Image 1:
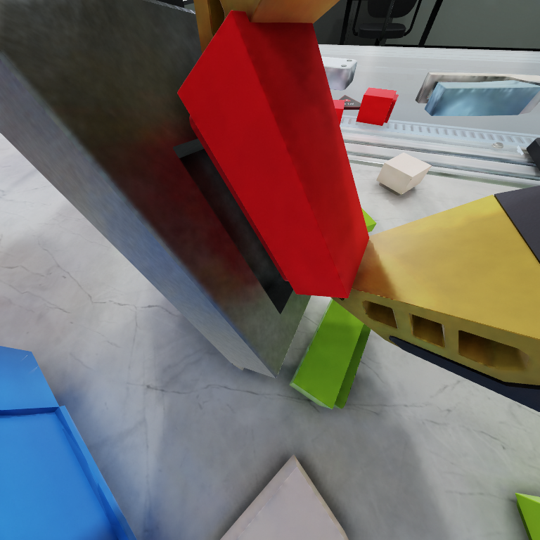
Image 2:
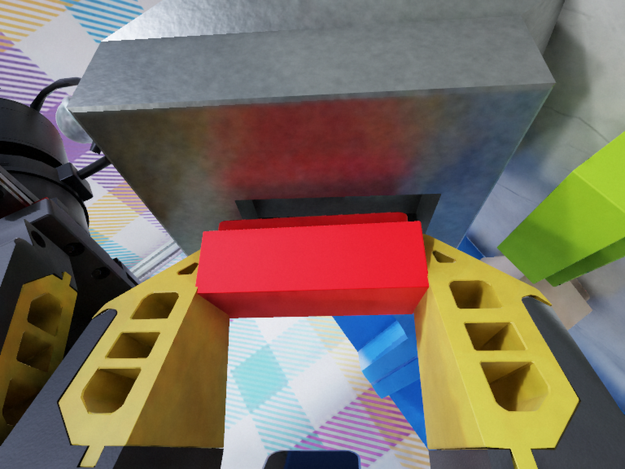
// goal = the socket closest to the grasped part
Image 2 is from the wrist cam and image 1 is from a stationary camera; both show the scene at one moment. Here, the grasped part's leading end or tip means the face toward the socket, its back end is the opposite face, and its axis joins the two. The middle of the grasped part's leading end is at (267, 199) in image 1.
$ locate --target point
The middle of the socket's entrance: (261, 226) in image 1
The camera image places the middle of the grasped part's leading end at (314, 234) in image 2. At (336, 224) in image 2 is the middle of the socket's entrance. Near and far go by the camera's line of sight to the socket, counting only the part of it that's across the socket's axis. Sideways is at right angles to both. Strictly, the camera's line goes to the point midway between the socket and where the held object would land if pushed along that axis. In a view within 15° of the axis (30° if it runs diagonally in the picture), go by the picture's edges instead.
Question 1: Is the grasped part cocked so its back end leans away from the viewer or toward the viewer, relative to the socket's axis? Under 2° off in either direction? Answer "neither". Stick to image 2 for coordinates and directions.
Away

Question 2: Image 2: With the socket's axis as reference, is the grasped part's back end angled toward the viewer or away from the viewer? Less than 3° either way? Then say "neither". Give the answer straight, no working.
Away

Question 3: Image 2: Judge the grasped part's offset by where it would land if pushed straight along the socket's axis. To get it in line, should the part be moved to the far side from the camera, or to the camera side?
To the far side from the camera, 3 mm.

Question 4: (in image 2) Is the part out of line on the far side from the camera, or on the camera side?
On the camera side, 3 mm.

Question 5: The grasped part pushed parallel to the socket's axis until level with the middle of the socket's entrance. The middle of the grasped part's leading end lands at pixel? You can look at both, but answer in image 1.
(255, 204)

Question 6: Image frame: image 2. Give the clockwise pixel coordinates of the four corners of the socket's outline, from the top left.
(234, 200), (441, 193), (421, 244), (255, 248)

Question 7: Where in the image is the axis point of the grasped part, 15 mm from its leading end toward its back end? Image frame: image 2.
(314, 277)

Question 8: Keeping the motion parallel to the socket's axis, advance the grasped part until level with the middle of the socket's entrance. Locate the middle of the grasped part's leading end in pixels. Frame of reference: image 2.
(314, 220)

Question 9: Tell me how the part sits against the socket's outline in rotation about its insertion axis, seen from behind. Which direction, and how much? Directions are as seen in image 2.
Counterclockwise, 2 degrees

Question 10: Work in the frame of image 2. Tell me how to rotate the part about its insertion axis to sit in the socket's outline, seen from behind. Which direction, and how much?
Clockwise, 2 degrees

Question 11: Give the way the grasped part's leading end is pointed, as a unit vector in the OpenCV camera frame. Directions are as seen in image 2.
[0.00, -0.90, 0.43]

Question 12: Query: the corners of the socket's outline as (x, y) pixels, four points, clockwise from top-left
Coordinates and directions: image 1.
(171, 147), (240, 124), (306, 265), (280, 314)

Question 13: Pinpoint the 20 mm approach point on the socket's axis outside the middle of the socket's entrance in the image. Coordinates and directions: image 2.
(338, 277)

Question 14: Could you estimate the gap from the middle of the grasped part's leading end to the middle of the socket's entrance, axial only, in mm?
6

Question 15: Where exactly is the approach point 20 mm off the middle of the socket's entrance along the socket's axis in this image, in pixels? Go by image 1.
(309, 212)

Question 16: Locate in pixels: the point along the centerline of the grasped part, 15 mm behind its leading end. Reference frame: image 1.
(303, 186)

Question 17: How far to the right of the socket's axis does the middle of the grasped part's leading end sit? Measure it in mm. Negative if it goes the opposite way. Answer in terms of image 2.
-8

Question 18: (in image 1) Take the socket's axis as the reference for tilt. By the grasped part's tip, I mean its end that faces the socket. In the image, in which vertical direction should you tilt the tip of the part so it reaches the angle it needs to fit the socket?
Down

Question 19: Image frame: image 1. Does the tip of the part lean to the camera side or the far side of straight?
It leans to the far side, by 5°.

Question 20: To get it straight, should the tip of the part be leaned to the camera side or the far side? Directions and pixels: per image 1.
Lean it 5° to the camera side.
